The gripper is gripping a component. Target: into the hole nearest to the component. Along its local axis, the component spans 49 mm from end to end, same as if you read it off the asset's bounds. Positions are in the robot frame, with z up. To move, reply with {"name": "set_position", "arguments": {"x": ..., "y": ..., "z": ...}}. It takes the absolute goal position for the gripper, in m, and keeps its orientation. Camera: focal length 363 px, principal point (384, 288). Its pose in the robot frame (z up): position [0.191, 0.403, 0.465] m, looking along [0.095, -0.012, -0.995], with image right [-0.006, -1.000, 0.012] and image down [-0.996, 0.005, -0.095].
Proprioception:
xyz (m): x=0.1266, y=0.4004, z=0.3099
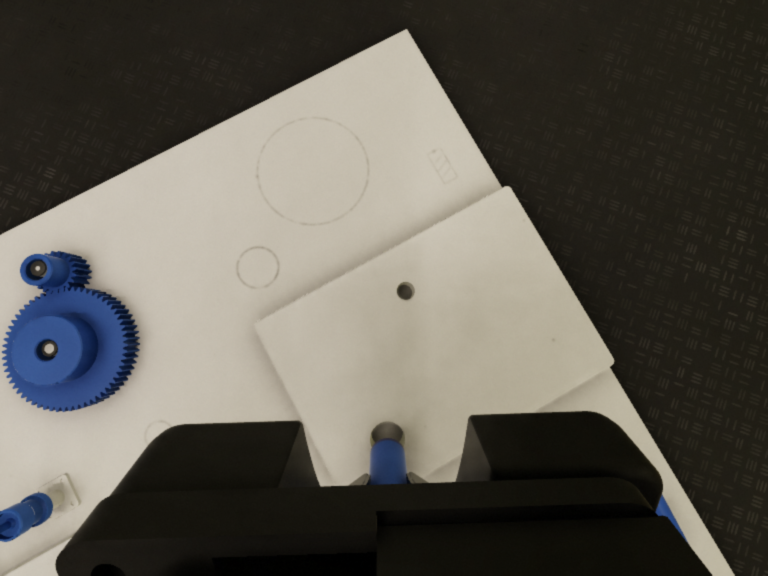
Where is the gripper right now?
x=0.1266, y=0.4004, z=0.3099
